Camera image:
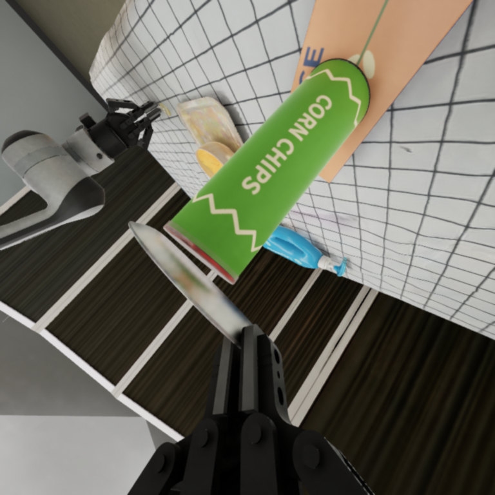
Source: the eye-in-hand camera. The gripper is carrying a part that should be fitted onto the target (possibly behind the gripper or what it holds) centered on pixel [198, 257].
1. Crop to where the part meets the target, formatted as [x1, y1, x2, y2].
[100, 190, 310, 400]
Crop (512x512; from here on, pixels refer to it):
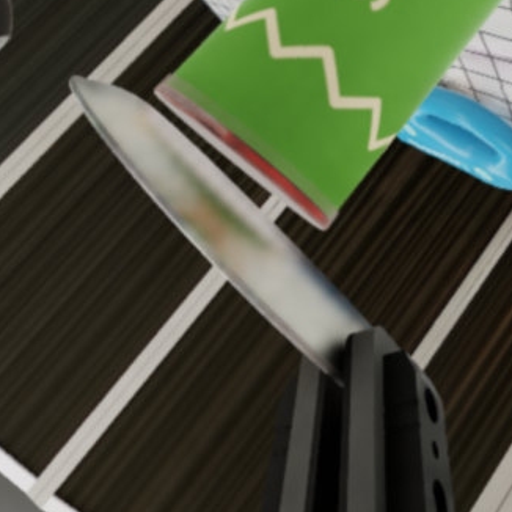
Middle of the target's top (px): (240, 164)
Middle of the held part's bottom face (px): (267, 220)
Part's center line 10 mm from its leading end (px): (244, 243)
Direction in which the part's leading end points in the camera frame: [0.69, -0.69, 0.21]
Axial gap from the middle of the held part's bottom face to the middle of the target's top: 8 mm
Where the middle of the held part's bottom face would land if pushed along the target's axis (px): (284, 200)
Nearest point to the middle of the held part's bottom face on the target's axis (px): (222, 185)
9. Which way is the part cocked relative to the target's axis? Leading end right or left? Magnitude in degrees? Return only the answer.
Right, 6°
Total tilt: 6°
